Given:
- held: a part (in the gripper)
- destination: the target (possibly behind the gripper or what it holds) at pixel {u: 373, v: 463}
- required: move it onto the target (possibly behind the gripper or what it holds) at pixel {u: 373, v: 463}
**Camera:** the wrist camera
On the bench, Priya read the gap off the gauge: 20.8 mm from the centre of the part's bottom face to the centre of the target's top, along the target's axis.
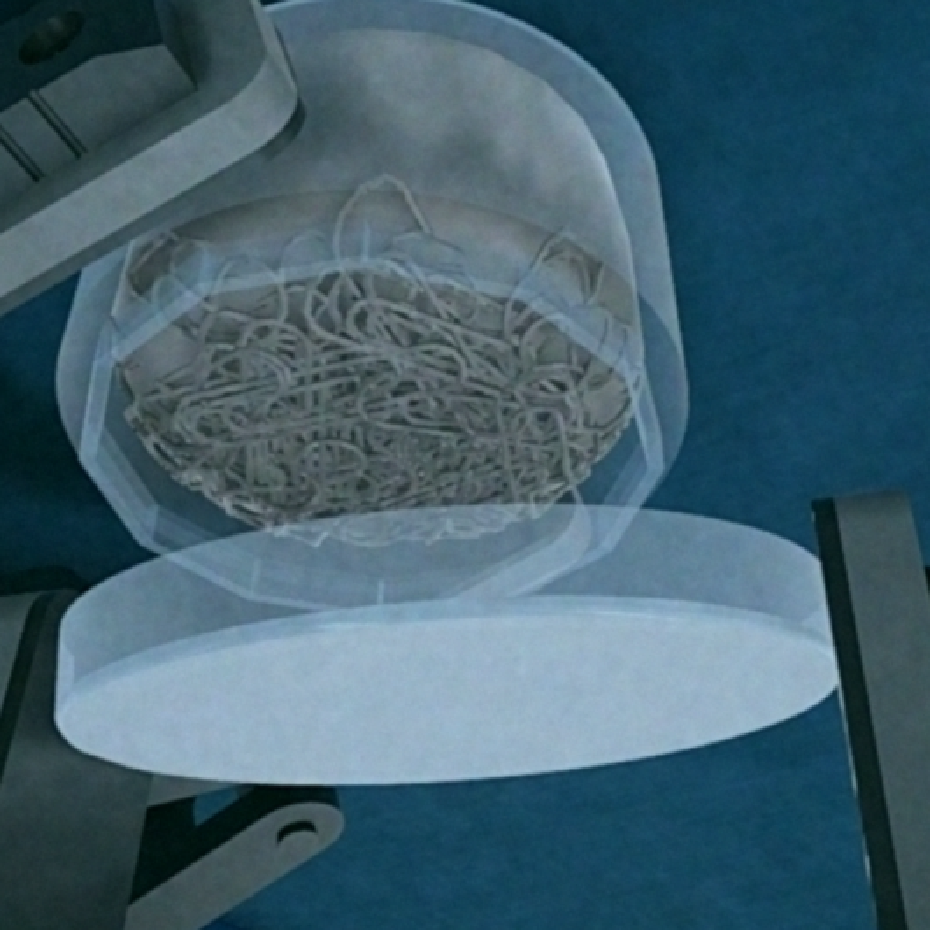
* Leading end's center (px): (449, 630)
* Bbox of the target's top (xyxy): [83, 256, 663, 618]
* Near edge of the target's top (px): (374, 255)
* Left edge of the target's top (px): (77, 453)
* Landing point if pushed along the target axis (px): (453, 427)
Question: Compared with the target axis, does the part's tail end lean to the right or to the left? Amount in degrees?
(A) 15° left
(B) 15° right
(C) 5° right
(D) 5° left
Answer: C
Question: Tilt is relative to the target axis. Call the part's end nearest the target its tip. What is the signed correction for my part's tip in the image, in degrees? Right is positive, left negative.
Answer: 5°
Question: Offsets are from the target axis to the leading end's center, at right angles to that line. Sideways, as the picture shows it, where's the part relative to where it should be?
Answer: Too far right
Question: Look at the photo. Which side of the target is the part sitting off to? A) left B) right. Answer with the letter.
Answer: B
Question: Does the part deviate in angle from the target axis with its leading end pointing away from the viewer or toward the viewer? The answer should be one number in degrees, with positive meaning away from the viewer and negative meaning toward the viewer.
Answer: -17
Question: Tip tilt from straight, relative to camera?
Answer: 17° toward the camera.
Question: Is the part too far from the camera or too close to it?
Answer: Too close to the camera, by 6 mm.
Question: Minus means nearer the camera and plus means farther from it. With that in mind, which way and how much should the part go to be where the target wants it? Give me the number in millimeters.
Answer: +6 mm
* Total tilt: 17°
